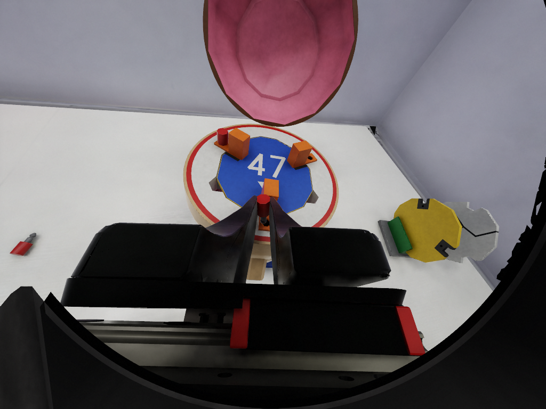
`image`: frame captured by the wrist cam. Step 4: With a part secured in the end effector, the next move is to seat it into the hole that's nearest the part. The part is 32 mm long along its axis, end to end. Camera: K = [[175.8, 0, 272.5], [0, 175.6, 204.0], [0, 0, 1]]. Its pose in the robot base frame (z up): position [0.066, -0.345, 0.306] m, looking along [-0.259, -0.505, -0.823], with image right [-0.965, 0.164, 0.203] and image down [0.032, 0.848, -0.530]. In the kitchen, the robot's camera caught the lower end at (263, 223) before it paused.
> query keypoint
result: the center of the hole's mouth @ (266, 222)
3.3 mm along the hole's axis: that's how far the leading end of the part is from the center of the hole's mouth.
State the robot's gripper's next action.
Tilt the part's back end 14 degrees right and 11 degrees to the near side, pivoting on its lower end. Shift the part 1.9 mm right and 4.0 mm to the far side. Then push it straight in.
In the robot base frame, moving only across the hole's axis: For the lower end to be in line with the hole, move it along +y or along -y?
-y
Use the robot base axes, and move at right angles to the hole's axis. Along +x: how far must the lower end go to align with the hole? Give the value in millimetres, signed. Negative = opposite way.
-3.5
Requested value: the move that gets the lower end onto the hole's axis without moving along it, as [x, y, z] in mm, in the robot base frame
[-3.5, -2.7, 0.0]
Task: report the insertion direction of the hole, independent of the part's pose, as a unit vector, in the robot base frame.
[0.00, 0.00, -1.00]
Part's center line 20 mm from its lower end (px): (263, 208)
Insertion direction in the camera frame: [-0.20, 0.53, 0.82]
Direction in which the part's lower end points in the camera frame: [-0.03, 0.73, 0.68]
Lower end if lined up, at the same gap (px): (266, 220)
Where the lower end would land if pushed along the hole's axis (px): (262, 225)
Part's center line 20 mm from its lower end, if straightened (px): (267, 213)
